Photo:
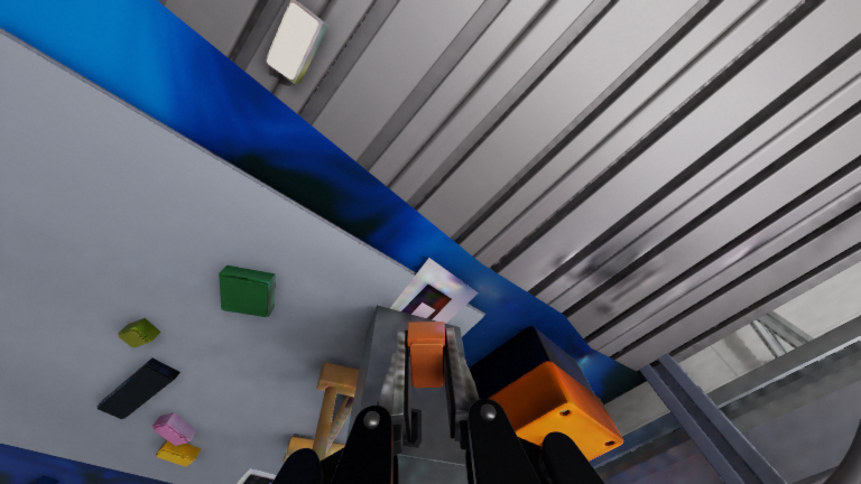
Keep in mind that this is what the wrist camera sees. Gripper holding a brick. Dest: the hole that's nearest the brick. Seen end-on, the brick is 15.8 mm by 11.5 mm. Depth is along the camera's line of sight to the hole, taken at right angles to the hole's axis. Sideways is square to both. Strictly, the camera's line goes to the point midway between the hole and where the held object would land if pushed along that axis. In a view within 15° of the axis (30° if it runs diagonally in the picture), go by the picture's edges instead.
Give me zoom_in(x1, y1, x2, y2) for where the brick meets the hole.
zoom_in(350, 320, 510, 480)
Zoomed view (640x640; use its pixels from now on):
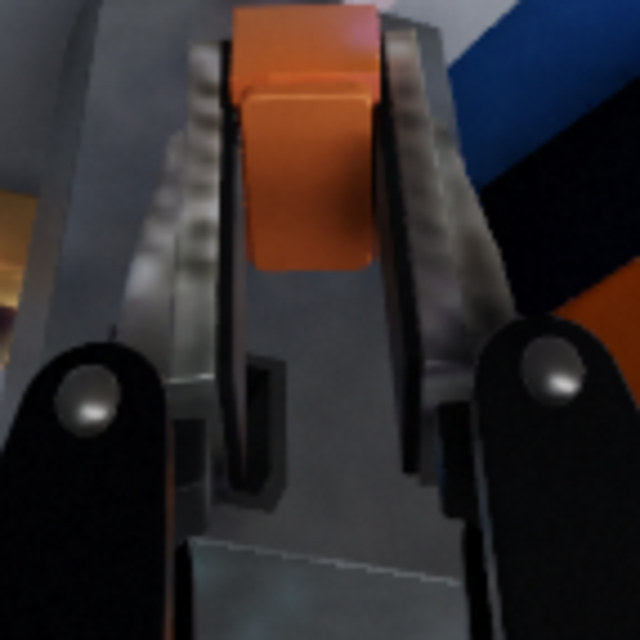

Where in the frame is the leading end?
[311, 232]

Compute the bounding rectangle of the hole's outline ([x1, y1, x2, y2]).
[112, 341, 271, 497]

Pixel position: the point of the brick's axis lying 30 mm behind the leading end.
[305, 57]

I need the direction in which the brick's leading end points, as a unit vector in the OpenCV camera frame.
[0.02, 0.85, 0.53]

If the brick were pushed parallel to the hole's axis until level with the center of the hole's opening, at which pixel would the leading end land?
[210, 408]

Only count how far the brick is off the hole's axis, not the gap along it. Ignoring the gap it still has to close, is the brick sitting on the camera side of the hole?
No

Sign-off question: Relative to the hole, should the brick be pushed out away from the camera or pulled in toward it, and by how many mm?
In toward the camera, 2.2 mm

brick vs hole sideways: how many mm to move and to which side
1.0 mm, left

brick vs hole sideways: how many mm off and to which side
1.0 mm, right

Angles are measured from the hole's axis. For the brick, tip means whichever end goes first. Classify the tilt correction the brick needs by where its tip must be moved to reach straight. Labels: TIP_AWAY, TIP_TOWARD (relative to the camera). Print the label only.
TIP_TOWARD

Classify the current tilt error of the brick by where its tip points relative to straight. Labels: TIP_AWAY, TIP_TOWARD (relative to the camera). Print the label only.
TIP_AWAY

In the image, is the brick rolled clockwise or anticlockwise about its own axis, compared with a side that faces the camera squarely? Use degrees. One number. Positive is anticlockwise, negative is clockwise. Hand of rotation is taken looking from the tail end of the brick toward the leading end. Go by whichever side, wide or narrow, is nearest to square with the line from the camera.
-1.4

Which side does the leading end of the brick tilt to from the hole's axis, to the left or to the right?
right

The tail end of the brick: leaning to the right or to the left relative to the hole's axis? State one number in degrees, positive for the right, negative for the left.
-18.9

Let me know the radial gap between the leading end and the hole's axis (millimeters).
2.5 mm
